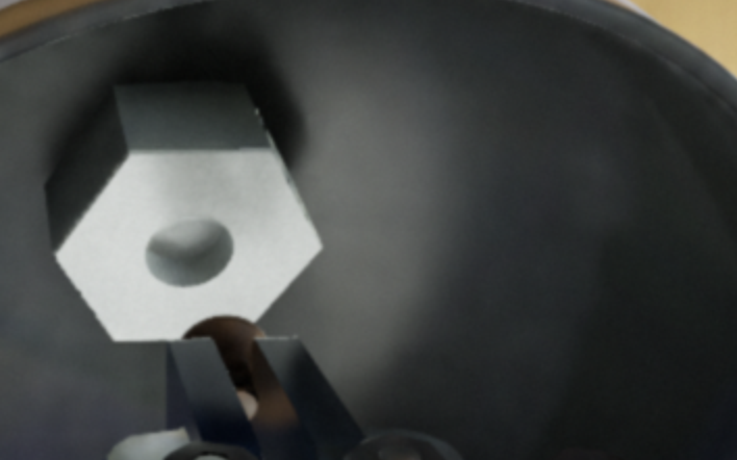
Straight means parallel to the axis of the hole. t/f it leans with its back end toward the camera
true

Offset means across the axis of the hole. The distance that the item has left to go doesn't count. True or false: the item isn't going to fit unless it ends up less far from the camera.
True

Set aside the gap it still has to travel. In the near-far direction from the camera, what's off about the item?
It's too far from the camera.

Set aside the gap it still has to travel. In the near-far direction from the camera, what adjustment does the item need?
Move it nearer the camera.
